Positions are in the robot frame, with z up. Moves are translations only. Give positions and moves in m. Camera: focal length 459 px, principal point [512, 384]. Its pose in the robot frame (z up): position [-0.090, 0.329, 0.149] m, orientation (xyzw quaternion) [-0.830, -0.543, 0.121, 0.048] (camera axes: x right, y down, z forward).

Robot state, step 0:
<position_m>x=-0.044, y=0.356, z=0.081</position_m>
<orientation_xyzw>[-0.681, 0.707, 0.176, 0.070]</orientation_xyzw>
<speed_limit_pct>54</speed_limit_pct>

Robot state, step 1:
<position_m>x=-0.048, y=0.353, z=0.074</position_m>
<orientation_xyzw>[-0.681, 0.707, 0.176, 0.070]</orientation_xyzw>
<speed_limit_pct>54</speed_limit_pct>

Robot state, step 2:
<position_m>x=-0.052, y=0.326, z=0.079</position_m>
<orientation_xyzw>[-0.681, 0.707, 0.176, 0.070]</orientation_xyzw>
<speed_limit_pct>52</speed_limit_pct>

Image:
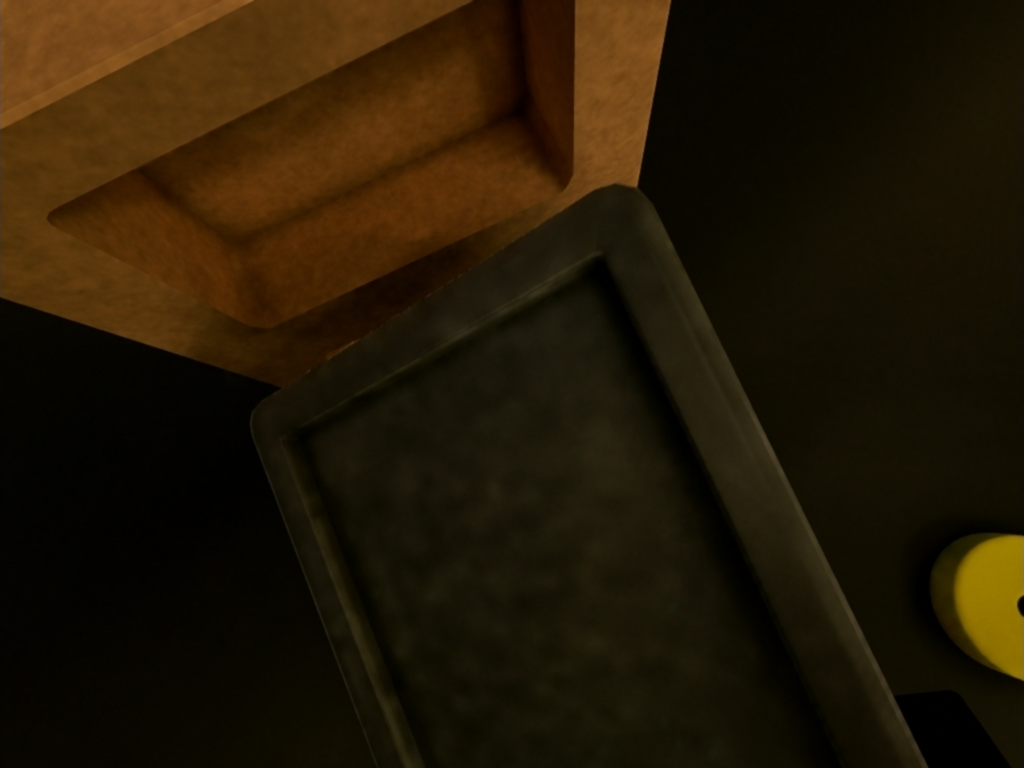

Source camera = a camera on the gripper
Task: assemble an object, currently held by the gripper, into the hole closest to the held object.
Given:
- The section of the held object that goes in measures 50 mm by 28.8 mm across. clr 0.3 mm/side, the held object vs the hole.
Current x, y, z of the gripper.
x=-0.052, y=0.326, z=0.079
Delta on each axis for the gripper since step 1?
x=-0.004, y=-0.027, z=0.005
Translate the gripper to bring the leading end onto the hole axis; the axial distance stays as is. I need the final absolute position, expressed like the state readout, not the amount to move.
x=-0.052, y=0.323, z=0.088
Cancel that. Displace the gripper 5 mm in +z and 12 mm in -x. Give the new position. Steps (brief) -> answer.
Now at x=-0.052, y=0.326, z=0.079
Move by x=-0.012, y=0.000, z=0.005
x: -0.052 - 0.012 = -0.064
y: 0.326 + 0.000 = 0.326
z: 0.079 + 0.005 = 0.084
=> x=-0.064, y=0.326, z=0.084
